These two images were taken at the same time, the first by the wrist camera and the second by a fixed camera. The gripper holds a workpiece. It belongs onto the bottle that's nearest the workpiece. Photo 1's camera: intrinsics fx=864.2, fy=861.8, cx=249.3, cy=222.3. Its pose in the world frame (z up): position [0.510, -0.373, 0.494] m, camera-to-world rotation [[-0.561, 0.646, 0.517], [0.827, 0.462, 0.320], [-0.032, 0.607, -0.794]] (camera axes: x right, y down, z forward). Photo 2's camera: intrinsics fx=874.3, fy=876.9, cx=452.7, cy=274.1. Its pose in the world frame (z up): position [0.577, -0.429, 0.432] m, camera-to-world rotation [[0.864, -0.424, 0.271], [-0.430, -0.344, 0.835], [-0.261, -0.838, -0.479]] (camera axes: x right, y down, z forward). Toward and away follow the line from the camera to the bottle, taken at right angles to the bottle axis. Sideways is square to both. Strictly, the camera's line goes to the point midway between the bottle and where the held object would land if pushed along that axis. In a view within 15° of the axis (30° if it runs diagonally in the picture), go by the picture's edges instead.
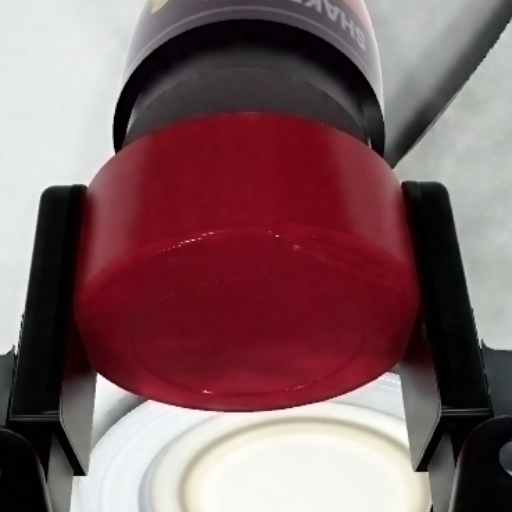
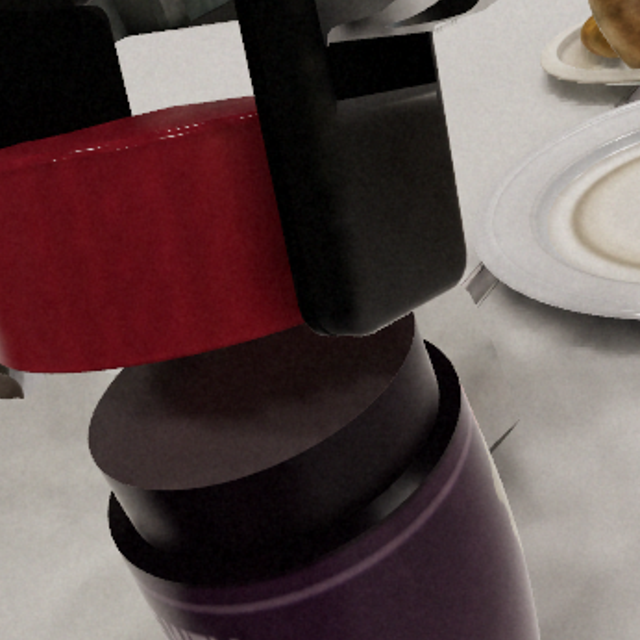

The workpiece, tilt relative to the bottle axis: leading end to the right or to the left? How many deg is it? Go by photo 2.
Left, 10°

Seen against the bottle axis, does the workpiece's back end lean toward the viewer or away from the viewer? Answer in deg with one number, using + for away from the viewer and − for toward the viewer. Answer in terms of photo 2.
12
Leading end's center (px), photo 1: [243, 224]
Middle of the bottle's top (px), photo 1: [246, 182]
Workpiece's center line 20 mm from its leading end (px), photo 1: [248, 336]
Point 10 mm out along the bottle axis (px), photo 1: [243, 219]
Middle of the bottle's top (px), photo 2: [253, 365]
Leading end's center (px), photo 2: [220, 291]
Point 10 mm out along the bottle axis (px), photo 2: [222, 299]
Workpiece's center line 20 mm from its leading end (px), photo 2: [175, 123]
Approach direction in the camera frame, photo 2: [0.26, 0.84, 0.48]
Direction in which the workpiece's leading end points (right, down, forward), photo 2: [0.18, 0.95, 0.25]
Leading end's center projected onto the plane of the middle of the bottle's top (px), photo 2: [254, 364]
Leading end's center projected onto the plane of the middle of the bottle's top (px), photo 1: [246, 184]

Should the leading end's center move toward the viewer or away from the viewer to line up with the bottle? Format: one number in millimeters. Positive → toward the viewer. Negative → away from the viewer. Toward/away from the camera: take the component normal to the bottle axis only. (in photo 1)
0.3
